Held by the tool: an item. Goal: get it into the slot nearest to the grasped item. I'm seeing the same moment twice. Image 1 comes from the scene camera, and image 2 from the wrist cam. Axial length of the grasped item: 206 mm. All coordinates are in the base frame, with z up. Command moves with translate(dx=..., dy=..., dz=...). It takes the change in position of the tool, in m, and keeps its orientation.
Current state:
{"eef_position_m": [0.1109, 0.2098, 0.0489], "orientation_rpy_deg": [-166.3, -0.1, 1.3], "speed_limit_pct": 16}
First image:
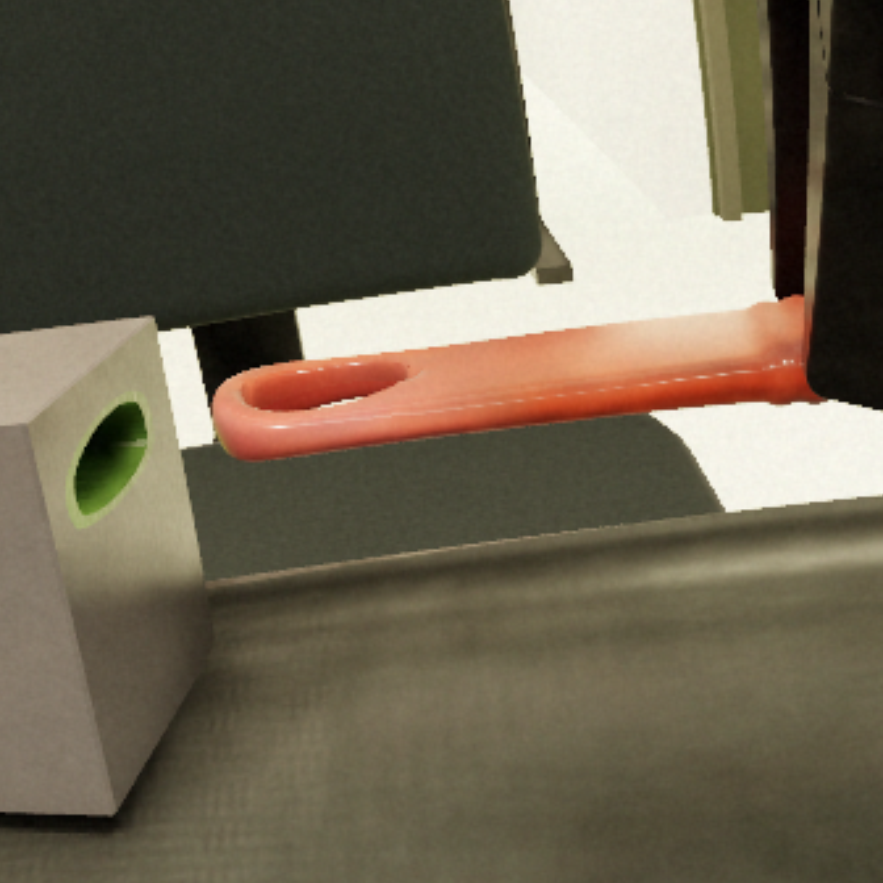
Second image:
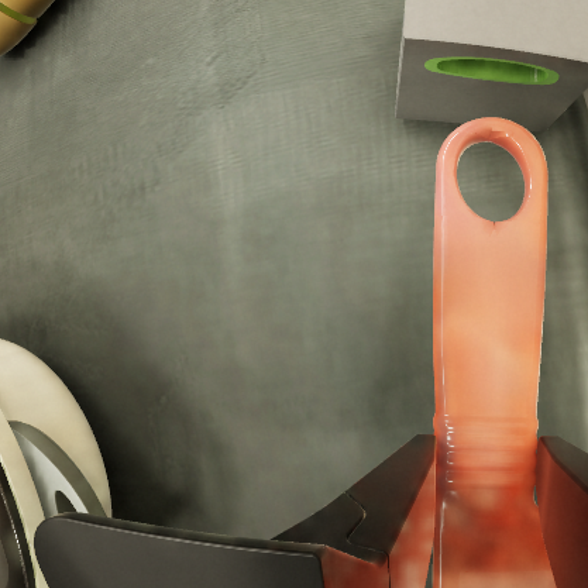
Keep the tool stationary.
translate(dx=0.0000, dy=0.0000, dz=0.0000)
